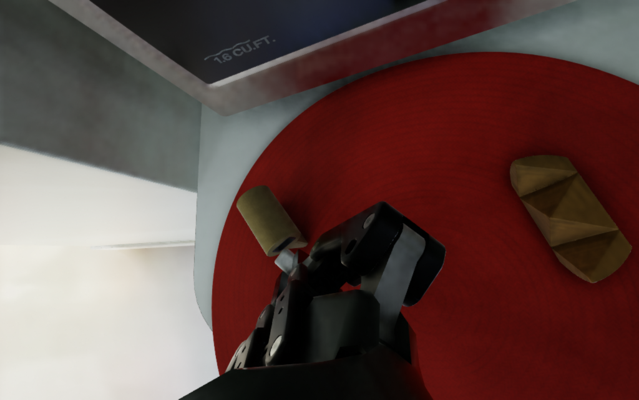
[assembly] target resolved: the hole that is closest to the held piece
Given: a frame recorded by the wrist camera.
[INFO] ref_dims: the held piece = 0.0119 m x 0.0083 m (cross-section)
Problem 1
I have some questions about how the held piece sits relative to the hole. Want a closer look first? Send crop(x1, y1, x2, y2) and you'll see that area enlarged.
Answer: crop(220, 210, 320, 310)
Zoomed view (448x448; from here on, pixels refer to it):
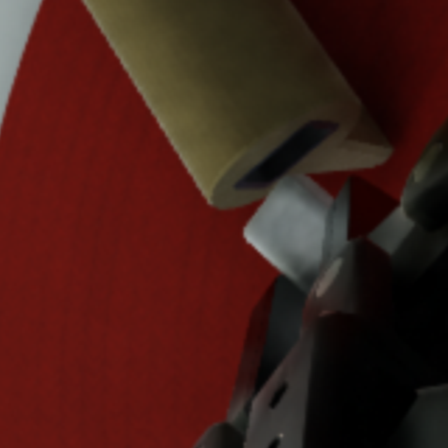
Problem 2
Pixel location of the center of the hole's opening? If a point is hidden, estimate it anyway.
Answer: (287, 155)
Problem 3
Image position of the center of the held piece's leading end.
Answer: (271, 201)
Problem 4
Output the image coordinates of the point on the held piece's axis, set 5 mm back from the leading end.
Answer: (294, 222)
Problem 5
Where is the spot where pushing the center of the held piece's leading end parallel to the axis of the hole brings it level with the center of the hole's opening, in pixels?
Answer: (255, 177)
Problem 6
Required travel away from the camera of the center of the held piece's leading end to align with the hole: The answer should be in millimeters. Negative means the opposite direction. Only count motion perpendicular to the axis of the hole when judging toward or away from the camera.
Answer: -0.3
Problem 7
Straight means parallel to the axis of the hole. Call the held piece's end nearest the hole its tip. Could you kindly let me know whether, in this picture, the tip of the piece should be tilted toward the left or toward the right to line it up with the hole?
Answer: The tip should be tilted toward the right.
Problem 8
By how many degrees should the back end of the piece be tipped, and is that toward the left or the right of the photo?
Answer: 14°, toward the left.
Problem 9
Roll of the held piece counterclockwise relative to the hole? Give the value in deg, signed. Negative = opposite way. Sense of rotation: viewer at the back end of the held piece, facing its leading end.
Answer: -2
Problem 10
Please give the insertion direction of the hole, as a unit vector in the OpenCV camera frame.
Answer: [-0.57, -0.74, 0.35]
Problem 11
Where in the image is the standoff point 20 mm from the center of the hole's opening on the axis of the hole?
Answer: (358, 262)
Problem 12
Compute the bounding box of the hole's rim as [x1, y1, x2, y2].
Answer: [240, 126, 333, 182]
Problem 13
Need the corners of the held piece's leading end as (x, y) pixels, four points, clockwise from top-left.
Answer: (283, 171), (304, 169), (259, 230), (236, 234)
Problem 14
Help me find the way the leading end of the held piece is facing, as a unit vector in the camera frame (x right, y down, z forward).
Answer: [-0.76, -0.58, 0.30]
